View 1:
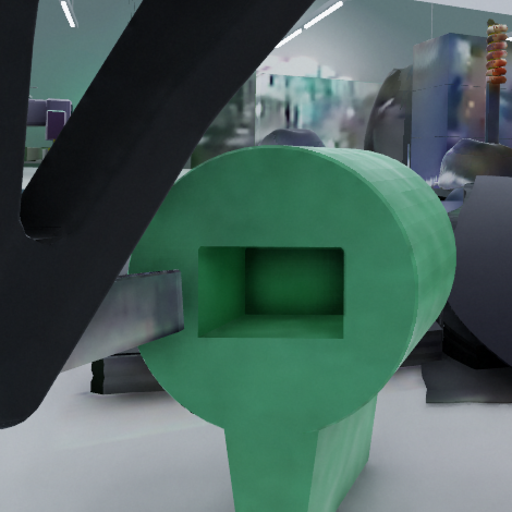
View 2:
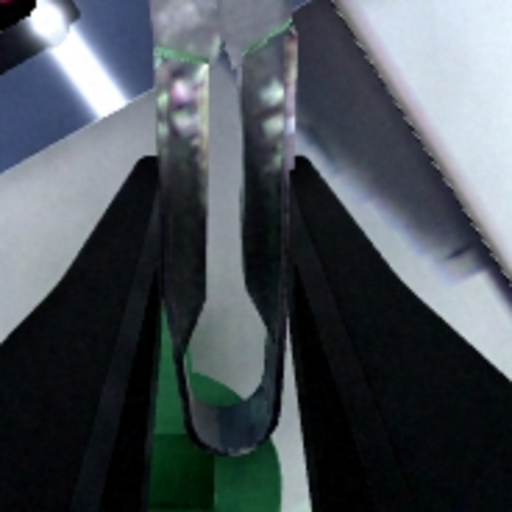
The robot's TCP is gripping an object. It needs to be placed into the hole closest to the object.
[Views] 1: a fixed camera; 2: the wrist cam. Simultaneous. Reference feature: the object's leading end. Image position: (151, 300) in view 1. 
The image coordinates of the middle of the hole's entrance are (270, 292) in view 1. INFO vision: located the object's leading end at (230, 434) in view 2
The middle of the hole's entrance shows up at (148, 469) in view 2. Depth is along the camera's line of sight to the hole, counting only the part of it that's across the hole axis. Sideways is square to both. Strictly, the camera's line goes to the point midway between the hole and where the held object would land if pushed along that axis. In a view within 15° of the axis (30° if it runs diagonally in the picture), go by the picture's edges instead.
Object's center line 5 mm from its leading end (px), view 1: (128, 305)
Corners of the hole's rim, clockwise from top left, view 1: (198, 246), (344, 247), (343, 338), (197, 337)
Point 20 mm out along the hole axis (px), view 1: (201, 324)
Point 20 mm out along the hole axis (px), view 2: (145, 369)
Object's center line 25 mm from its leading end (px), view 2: (229, 314)
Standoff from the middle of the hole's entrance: 8 mm
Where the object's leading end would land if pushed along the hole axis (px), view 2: (229, 471)
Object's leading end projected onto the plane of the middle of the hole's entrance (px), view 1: (181, 290)

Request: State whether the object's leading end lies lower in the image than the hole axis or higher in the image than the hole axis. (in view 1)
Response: Higher

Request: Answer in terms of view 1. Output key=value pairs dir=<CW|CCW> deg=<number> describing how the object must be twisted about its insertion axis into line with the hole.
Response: dir=CW deg=6

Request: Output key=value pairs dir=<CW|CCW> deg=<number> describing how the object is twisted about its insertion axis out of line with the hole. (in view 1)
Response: dir=CCW deg=6

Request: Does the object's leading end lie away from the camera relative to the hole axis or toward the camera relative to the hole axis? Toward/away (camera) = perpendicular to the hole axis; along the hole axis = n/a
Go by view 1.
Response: Away

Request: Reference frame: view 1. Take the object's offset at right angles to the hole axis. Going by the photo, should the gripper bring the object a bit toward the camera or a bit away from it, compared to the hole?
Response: A bit toward the camera, 13 mm.

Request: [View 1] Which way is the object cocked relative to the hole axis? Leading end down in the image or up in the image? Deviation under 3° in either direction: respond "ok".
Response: Down

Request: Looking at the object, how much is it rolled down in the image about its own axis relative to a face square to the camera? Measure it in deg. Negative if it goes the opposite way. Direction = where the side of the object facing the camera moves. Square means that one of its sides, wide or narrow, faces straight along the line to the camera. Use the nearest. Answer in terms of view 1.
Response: 5

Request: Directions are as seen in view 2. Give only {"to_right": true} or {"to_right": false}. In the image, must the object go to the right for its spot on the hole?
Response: {"to_right": false}

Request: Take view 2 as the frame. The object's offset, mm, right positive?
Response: 14 mm
